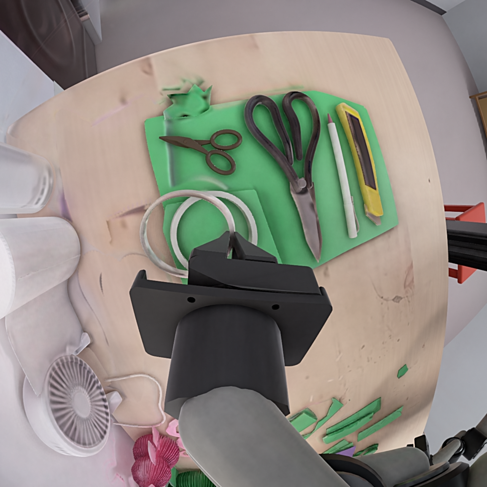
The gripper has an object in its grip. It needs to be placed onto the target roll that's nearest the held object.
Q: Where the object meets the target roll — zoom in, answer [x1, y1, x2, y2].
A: [110, 130, 330, 350]
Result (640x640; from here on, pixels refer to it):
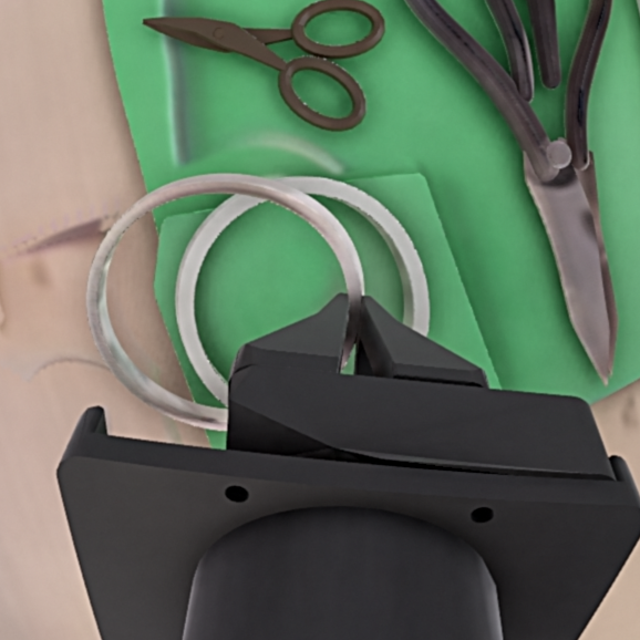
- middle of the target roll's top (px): (306, 307)
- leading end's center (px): (224, 300)
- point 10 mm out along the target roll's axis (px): (308, 310)
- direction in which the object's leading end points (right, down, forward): [-0.02, -0.42, 0.91]
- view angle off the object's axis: 25.4°
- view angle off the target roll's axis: 6.7°
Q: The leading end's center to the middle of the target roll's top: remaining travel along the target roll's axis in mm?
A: Hard to tell from nearly end-on: roughly 0 to 23 mm. A side view would help.
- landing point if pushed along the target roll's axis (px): (226, 296)
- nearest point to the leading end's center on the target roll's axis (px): (311, 312)
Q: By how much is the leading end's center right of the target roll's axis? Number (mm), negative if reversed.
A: -26.6
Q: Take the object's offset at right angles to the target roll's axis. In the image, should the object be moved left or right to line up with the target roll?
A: Right
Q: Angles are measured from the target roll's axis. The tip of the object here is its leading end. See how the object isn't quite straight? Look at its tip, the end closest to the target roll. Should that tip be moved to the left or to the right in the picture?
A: Left
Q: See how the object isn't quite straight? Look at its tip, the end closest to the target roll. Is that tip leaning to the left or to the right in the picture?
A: Right
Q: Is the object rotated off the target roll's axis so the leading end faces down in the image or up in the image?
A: up
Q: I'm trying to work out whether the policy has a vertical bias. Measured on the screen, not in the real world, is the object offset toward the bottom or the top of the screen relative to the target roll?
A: Top
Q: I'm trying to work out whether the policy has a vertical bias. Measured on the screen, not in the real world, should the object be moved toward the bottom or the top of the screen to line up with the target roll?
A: Bottom
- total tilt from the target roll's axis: 20.4°
